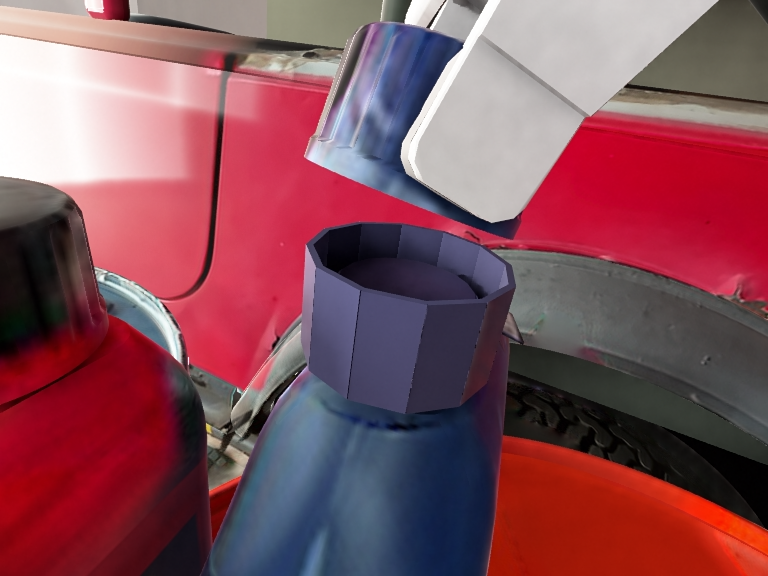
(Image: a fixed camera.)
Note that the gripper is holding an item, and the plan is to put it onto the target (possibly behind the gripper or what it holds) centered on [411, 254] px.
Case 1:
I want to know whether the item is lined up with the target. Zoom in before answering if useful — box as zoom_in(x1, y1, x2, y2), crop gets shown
zoom_in(250, 40, 620, 410)
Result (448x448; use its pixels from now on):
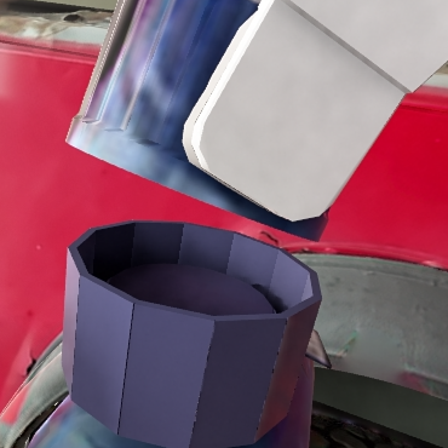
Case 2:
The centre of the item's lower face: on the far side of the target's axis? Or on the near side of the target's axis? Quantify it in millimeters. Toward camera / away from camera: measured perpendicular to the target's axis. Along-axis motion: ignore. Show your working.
Leading end at (193, 190), target at (195, 260)
Gap along the axis ≈ 8.6 mm
Pushed straight on, it lands at (186, 234)
Its miss has a component of 23.2 px to the far side
Scale that way ≈ 1.84 px/mm
Offset = 23.2 / 1.84 = 12.6 mm
Answer: 12.6 mm to the far side
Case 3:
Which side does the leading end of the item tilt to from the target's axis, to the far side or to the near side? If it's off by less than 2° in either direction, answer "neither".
Near side
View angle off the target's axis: 69°
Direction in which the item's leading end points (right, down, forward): [-0.36, 0.90, 0.25]
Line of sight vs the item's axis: 88°
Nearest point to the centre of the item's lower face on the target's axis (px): (204, 210)
